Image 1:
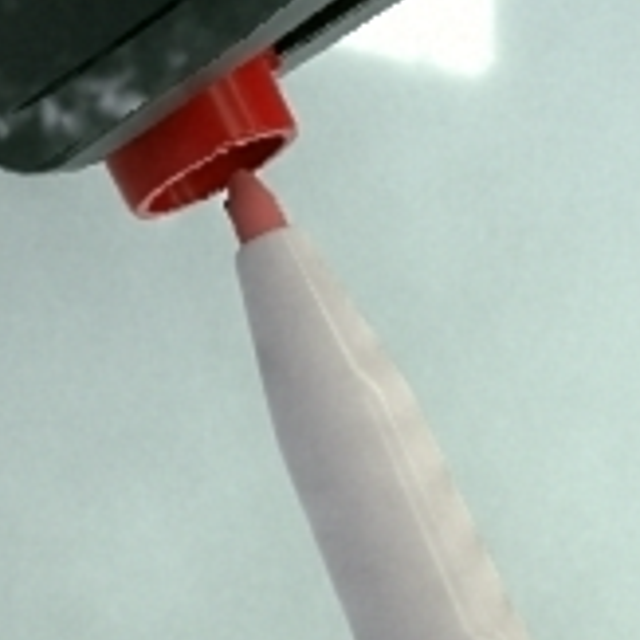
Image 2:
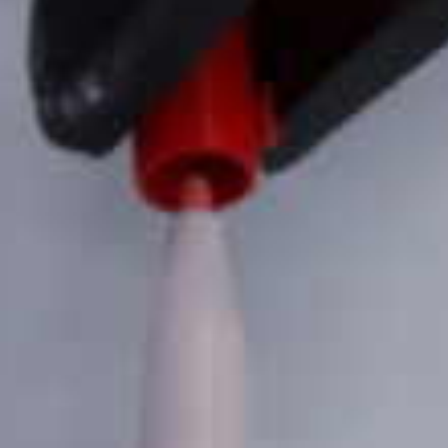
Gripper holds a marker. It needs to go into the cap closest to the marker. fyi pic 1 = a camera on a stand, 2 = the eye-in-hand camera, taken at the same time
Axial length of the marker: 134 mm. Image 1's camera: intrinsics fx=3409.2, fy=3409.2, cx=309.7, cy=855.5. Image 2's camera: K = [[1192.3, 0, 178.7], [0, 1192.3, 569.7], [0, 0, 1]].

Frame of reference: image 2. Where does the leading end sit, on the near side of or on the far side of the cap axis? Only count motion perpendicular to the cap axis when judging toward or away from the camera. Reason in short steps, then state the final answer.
Image 2: leading end at [196, 177], cap at [197, 182]
Image 1: leading end at [237, 173], cap at [216, 174]
Let g be the gap along the axis, d the offset away from image 2's camera, and s the offset to the right in image 2
s ≈ 0.0 mm
In image 2 it looks -0.4 mm out along the axis: 0.85 g + 0.53 d = -0.4
In image 1 it looks 1.1 mm across the axis (right is positive): -0.48 d + 0.88 s = 1.1
Solving: g = 1.0 mm, d = -2.3 mm
Final answer: Near side

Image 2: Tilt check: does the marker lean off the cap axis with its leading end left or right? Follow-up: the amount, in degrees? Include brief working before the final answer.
Leading end at [196, 177]
20 mm back along its center line: [193, 403]
If it were straight, that would be at [213, 403]
The difference has a component of 20.2 px left
At about 12.72 px/mm, that's 20.2 / 12.72 = 1.6 mm
Its tail end leans asin(1.6 / 20) = 5° that way, so its leading end points right
Final answer: 5° right

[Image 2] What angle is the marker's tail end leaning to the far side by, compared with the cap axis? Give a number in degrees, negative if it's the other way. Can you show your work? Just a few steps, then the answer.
If it were straight, the marker would be seen about 58° from end-on
It's seen about 58° from end-on
Its tail end leans 58 - 58 = 0°
Final answer: 0
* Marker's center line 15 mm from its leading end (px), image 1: [343, 418]
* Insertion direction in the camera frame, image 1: [-0.46, -0.89, 0.02]
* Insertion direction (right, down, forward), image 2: [-0.06, -0.97, 0.24]
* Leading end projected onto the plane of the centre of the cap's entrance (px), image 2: [196, 167]
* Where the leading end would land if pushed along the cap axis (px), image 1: [230, 158]
